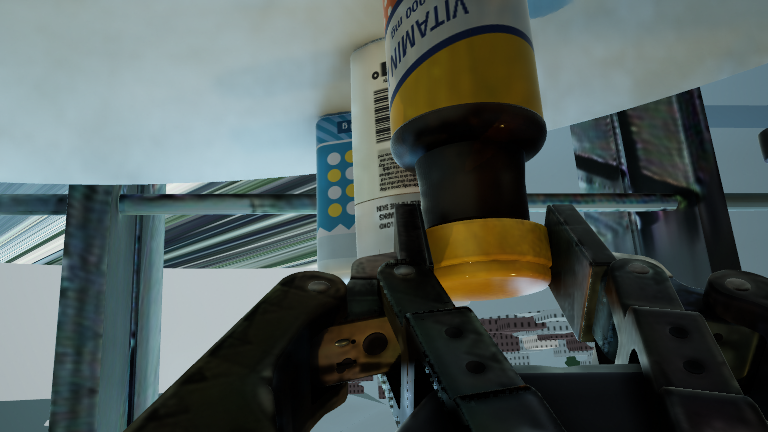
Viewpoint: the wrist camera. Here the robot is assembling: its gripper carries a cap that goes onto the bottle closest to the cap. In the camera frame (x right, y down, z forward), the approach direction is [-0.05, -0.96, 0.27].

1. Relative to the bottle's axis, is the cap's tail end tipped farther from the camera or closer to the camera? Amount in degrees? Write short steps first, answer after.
If it were straight, the cap would be seen about 77° from end-on
It's seen about 75° from end-on
Its tail end leans 77 - 75 = 2° closer to the camera, so its leading end points farther from the camera
Answer: 2° closer
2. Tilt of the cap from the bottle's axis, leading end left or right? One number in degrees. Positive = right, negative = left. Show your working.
Leading end at (477, 238)
10 mm back along its center line: (481, 272)
If it were straight, that would be at (481, 272)
The difference has a component of 0.1 px left
At about 3.52 px/mm, that's 0.1 / 3.52 = 0.0 mm
Its tail end leans asin(0.0 / 10) = 0° that way
Answer: 0
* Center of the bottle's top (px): (476, 230)
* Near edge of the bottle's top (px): (475, 216)
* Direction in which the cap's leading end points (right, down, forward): [-0.04, -0.95, 0.30]
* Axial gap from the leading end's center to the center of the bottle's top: 3.1 mm
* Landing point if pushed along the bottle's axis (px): (476, 228)
